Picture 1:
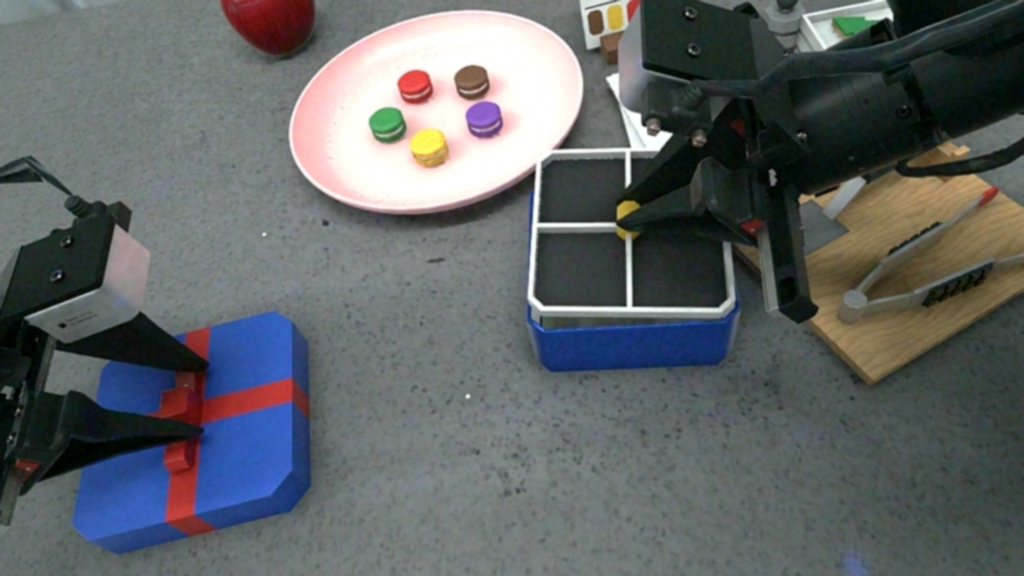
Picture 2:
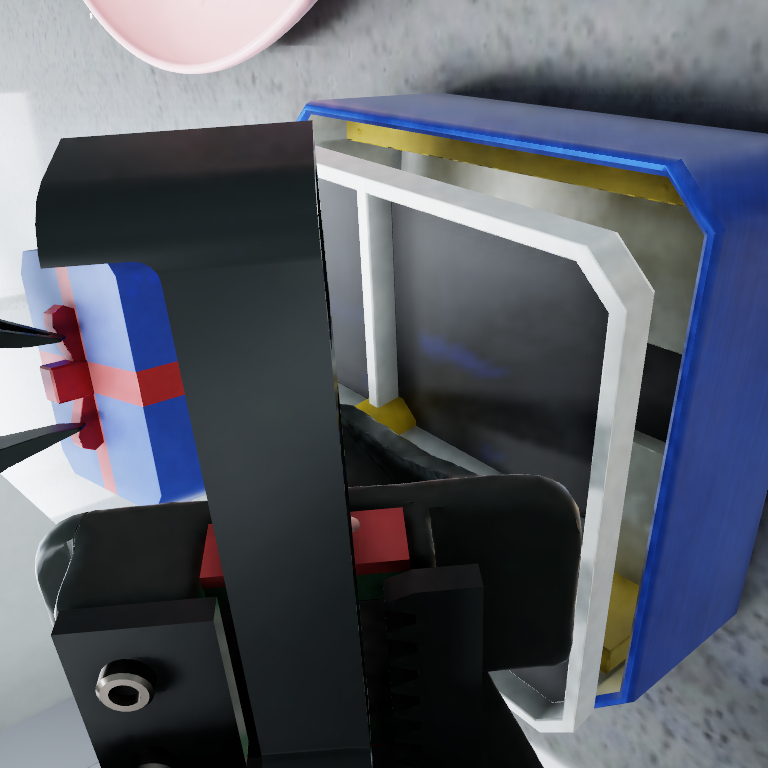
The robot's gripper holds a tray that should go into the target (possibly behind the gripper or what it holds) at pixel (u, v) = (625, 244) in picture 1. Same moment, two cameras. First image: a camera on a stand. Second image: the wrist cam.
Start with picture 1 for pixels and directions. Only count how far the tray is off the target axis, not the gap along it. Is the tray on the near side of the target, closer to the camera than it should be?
Yes
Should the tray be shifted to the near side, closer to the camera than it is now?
No
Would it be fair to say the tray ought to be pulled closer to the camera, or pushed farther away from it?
pushed
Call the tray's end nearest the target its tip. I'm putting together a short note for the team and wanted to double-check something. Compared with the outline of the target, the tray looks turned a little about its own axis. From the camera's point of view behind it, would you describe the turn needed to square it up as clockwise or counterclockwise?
Counterclockwise
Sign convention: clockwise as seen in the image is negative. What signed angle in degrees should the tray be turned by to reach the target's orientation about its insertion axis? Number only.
3
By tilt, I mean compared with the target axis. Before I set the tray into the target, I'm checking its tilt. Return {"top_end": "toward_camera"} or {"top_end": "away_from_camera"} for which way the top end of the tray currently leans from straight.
{"top_end": "toward_camera"}
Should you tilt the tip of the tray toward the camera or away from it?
toward
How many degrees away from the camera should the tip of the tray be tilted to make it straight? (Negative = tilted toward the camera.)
-8°
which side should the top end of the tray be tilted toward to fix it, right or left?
left
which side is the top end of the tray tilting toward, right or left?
right
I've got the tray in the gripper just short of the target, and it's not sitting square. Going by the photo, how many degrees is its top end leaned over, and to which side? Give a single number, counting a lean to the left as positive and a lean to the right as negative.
-2°
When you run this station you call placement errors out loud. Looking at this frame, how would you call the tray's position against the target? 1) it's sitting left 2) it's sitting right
2
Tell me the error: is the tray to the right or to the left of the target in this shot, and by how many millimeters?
To the right, 1.8 millimeters
